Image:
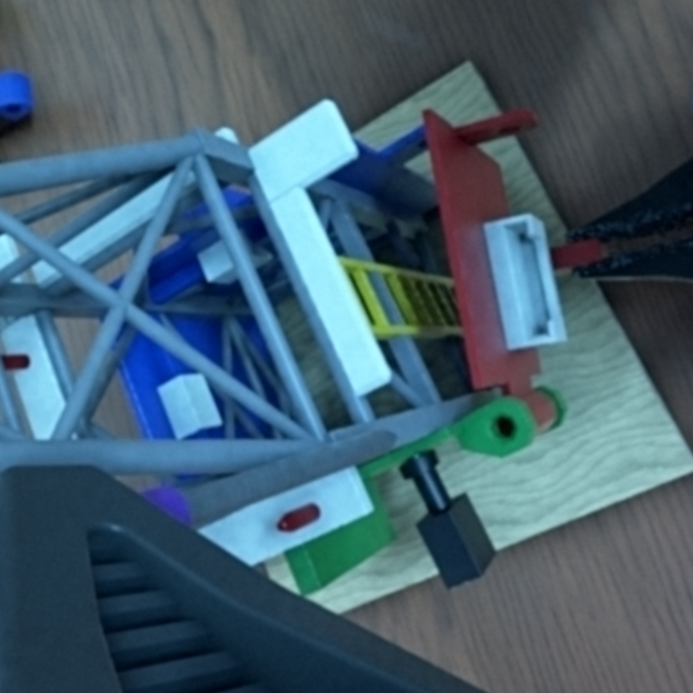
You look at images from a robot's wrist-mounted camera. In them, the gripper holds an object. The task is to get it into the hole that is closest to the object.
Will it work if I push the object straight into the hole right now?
No. Swing the object's tail end 7.8 degrees right and 3.3 degrees up in the image, pivoting on its leading end. Shift the object 11.5 mm right and 3.7 mm down in the image. Then push it straight in.
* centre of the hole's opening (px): (501,428)
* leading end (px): (393,437)
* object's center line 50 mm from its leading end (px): (274,479)
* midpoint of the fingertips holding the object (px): (12,549)
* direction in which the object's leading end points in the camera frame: [0.55, 0.02, 0.83]
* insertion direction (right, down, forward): [0.43, 0.08, 0.90]
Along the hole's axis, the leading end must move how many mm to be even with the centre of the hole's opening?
Unclear from nearly end-on: about 45 to 73 mm. A side view would help.
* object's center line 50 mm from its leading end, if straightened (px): (305,466)
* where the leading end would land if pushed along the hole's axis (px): (463,414)
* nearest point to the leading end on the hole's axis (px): (440,456)
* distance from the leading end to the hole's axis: 12.1 mm
